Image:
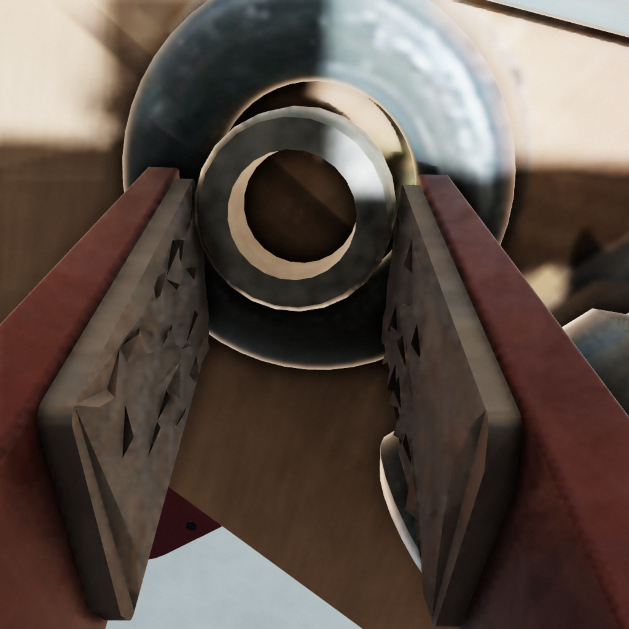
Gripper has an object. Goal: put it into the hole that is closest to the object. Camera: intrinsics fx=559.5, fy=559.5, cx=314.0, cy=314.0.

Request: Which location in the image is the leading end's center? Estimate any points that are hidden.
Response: [300, 206]
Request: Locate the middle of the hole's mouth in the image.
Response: [310, 193]
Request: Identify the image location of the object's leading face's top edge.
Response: [299, 105]
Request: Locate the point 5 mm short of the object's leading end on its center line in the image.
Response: [295, 212]
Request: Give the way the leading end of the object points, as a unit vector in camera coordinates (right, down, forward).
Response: [0.09, -0.32, 0.94]
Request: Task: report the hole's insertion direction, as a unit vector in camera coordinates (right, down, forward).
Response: [0.09, -0.32, 0.94]
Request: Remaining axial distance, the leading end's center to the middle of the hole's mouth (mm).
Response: Hard to tell when looking along the axis: about 0 to 9 mm. A side view would help.
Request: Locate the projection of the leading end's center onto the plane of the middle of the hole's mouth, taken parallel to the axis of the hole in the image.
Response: [303, 203]
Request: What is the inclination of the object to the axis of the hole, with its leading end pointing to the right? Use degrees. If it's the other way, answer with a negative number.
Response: 0
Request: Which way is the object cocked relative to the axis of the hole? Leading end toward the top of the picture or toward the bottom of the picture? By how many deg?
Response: 0 deg
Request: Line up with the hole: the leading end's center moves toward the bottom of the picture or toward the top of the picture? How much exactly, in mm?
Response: 1 mm up
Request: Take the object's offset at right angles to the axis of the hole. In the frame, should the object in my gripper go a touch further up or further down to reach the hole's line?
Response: up
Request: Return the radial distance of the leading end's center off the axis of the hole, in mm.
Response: 2
